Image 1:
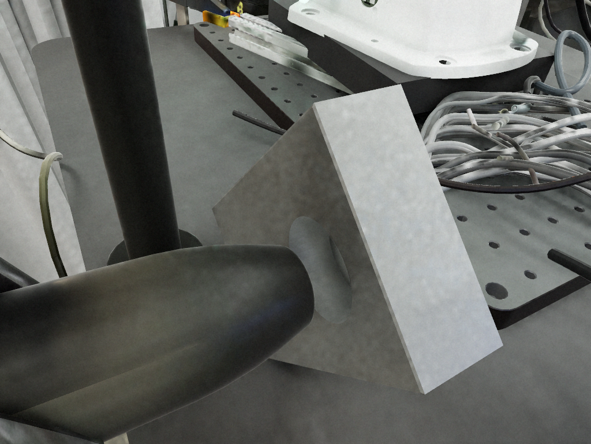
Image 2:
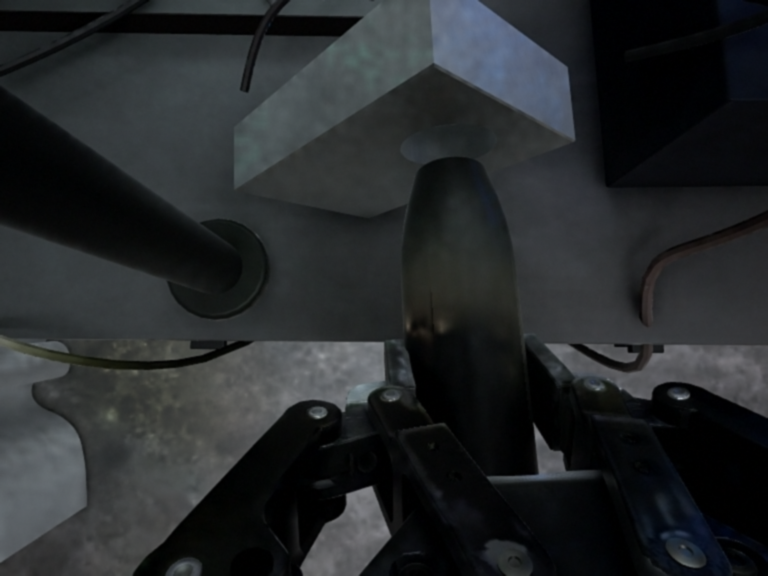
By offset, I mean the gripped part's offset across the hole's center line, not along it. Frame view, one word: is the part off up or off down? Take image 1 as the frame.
down
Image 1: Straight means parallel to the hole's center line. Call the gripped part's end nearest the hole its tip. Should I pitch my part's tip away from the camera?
No.
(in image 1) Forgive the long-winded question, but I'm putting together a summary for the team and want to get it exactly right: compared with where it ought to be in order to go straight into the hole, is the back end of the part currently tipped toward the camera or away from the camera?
Toward
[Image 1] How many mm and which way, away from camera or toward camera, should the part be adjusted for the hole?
1.5 mm toward the camera.
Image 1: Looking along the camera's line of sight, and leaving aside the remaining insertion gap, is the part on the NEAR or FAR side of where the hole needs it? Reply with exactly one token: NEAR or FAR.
FAR
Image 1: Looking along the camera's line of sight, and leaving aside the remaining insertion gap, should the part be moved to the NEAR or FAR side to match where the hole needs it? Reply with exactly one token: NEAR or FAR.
NEAR
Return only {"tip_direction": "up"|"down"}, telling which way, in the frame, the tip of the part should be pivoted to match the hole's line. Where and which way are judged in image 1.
{"tip_direction": "up"}
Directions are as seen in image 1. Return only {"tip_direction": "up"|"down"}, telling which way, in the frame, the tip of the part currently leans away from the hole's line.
{"tip_direction": "down"}
